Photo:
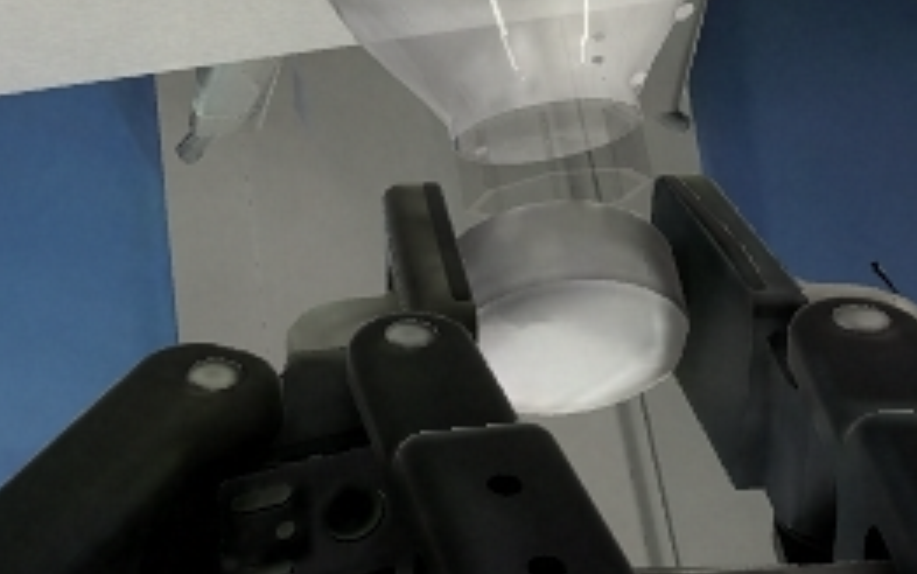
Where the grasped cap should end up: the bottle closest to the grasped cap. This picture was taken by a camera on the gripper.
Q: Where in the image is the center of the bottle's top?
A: [558, 196]
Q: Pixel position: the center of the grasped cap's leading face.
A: [550, 271]
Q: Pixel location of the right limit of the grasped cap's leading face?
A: [671, 251]
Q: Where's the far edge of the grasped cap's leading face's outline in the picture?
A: [563, 335]
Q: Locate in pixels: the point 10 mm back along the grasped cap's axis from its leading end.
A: [563, 339]
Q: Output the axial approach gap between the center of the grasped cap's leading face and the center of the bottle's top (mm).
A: 11 mm
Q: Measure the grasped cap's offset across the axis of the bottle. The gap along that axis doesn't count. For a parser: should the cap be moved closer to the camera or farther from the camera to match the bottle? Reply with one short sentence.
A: It should be moved farther from the camera.
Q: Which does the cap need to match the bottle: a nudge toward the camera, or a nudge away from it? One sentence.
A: It needs a nudge away from the camera.
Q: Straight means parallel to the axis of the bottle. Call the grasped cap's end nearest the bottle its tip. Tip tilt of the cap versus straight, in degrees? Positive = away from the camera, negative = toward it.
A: +23°
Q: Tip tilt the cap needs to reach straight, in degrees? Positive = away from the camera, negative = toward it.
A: -23°
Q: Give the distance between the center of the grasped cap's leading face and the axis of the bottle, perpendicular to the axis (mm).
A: 6 mm
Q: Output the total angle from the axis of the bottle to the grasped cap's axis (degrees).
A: 23°
